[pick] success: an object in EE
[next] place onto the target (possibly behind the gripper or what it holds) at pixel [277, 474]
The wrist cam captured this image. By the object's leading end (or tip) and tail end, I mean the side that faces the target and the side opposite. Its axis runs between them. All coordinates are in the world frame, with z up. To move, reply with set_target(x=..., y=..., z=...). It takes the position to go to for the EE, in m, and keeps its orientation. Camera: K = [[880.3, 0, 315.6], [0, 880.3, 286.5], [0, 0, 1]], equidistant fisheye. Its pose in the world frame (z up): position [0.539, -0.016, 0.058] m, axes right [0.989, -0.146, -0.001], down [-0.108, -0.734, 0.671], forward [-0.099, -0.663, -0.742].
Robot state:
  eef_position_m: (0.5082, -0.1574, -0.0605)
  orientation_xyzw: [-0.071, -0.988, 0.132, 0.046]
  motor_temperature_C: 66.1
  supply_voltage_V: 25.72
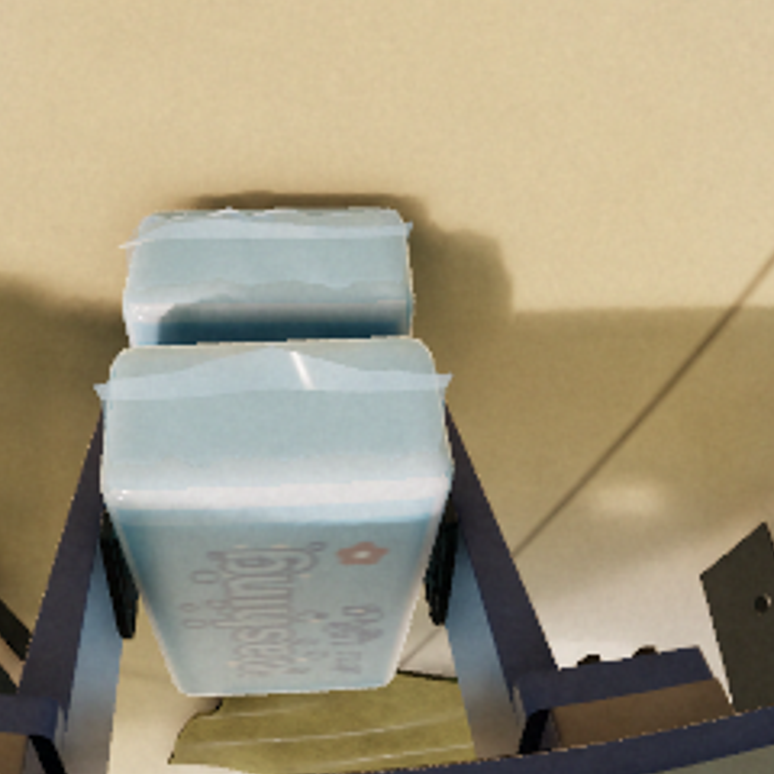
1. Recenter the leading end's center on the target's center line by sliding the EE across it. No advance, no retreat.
set_target(x=0.5079, y=-0.1604, z=-0.0605)
